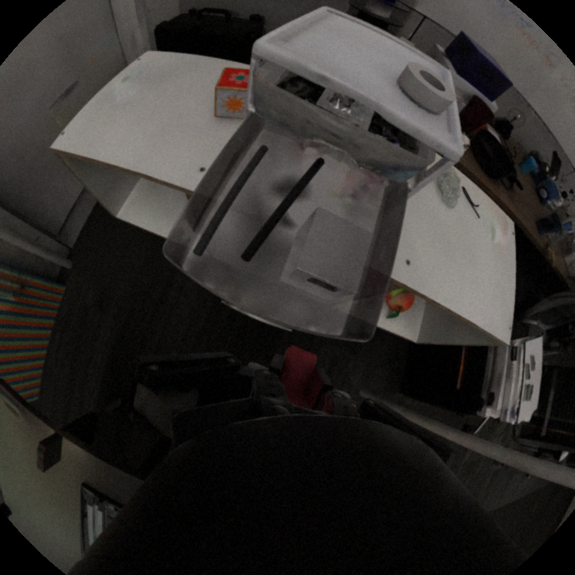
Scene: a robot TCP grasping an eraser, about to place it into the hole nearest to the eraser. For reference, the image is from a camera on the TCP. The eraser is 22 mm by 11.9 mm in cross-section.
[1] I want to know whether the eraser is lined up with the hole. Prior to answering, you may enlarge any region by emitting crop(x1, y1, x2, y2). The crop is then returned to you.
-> crop(230, 250, 400, 420)
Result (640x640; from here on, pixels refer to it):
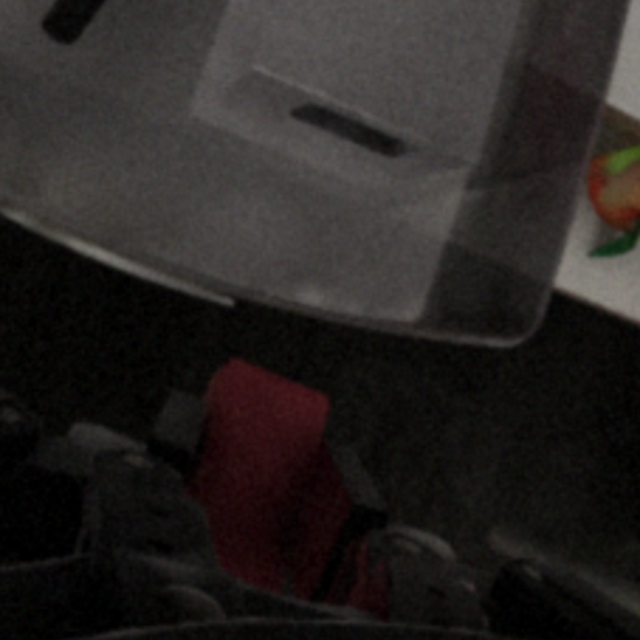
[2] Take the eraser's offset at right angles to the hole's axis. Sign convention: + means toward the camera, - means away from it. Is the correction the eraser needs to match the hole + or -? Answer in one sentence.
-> The correction is +.
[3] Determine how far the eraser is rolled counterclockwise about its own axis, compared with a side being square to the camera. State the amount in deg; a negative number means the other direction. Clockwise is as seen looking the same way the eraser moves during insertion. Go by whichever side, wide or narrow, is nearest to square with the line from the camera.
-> -17
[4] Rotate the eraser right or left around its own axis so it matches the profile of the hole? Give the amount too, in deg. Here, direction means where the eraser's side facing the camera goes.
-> right, 2°
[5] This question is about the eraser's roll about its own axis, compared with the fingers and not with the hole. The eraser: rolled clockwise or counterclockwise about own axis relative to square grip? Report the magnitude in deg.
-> clockwise, 10°
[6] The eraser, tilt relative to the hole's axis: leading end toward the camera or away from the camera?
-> away
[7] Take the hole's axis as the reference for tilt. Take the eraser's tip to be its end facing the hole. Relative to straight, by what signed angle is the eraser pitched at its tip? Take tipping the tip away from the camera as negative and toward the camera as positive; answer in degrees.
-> -26°
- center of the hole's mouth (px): (354,132)
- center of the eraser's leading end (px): (272,383)
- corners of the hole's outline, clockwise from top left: (286,114), (310,101), (424,150), (393,159)
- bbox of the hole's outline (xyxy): [286, 101, 424, 159]
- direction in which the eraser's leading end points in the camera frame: [0.28, -0.74, 0.62]
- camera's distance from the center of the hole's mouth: 18.2 cm
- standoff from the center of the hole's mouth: 50.3 mm
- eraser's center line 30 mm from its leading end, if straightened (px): (221,527)
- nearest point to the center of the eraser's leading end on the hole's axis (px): (271,383)
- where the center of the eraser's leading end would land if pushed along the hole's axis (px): (352,142)
